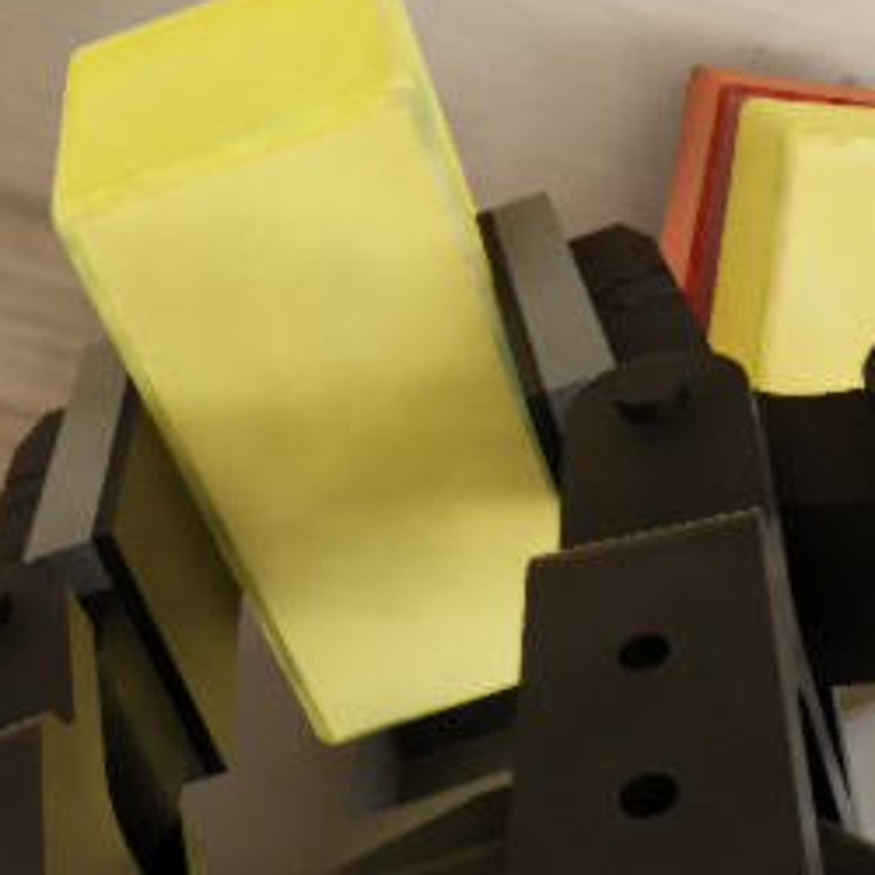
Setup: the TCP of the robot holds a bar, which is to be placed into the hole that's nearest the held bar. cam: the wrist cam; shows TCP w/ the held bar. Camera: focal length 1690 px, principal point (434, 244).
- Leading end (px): (452, 597)
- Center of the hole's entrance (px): (499, 699)
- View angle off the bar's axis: 47.5°
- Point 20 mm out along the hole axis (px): (427, 517)
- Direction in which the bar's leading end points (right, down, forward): [0.30, 0.80, 0.52]
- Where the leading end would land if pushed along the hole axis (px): (492, 698)

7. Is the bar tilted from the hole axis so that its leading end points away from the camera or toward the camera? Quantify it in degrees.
Away, 22.4°

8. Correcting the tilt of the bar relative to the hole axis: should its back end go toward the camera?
No

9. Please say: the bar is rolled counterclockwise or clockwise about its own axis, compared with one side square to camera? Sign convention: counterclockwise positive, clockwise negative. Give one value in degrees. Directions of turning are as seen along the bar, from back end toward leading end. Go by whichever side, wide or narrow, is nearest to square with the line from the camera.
-7.7

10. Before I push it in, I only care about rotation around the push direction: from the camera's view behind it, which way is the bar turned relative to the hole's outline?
Counterclockwise

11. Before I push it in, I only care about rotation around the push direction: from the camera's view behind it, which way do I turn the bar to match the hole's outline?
Clockwise
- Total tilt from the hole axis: 22.4°
